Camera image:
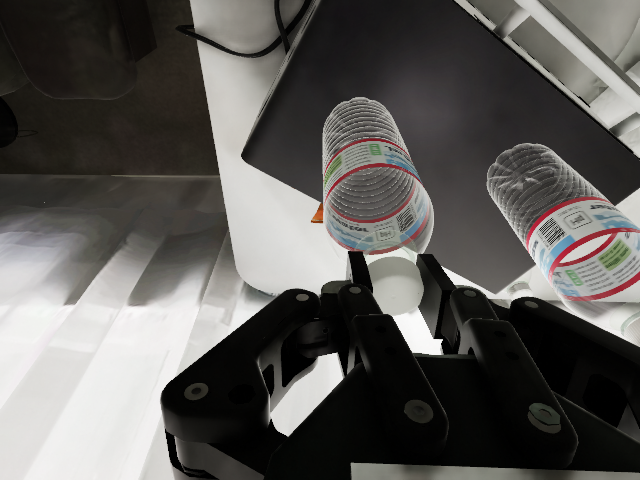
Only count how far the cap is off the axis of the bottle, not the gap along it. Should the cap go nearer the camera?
No

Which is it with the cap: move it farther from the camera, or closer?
Move it farther from the camera, 3.5 mm.
